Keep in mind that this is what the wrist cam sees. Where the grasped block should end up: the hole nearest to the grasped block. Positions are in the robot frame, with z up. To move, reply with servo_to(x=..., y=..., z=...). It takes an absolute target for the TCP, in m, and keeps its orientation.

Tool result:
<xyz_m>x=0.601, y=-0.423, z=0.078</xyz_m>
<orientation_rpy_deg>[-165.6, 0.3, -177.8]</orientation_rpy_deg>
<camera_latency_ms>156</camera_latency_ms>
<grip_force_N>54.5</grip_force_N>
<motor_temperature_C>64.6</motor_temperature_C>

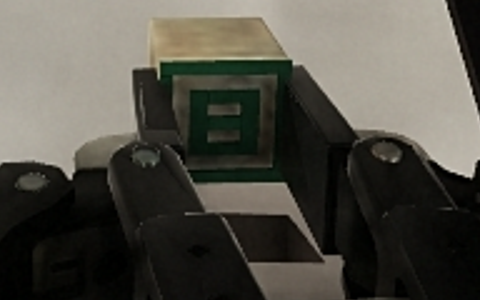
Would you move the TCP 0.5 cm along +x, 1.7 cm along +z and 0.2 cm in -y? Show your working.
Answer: Now at x=0.601, y=-0.423, z=0.078
Move by x=0.005, y=-0.002, z=0.017
x: 0.601 + 0.005 = 0.606
y: -0.423 - 0.002 = -0.425
z: 0.078 + 0.017 = 0.095
Answer: servo_to(x=0.606, y=-0.425, z=0.095)
